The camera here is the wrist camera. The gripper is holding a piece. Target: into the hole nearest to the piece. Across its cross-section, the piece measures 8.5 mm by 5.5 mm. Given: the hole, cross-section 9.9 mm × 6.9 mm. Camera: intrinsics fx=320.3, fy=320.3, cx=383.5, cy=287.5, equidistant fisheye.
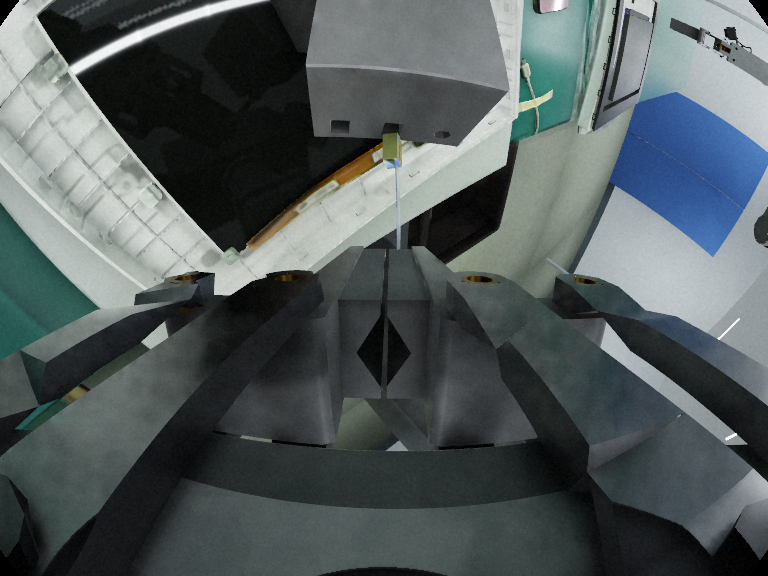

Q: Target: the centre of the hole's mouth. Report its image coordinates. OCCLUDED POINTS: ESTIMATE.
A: [392, 129]

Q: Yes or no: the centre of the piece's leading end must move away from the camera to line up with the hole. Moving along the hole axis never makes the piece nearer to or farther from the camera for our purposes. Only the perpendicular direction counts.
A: no

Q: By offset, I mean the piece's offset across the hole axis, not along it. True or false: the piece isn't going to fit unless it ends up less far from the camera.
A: True

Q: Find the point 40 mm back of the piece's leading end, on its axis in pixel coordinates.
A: [392, 239]

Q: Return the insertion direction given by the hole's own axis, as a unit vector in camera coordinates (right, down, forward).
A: [0.01, -1.00, -0.01]

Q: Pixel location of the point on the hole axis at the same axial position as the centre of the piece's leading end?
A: [392, 131]

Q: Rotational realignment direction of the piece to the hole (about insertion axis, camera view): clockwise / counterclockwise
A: clockwise

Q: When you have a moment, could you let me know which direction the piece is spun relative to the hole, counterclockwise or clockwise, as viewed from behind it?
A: Counterclockwise

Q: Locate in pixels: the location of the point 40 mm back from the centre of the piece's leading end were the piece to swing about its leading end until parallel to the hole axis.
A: [392, 241]

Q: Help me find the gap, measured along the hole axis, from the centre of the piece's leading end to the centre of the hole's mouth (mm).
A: 0.6 mm

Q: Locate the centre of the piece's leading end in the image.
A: [392, 137]

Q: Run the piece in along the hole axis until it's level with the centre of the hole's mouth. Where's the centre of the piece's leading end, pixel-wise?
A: [392, 136]

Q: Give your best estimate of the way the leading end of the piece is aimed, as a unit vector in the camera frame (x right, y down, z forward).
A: [0.01, -1.00, 0.08]

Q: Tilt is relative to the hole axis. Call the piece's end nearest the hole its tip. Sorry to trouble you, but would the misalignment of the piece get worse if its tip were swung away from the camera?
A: Yes

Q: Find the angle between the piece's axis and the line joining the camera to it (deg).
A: 58.6°

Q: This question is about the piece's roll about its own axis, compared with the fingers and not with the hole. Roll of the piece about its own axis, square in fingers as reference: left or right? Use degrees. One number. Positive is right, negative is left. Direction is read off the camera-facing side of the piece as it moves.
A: -12.5

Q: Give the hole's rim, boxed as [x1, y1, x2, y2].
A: [380, 122, 404, 136]
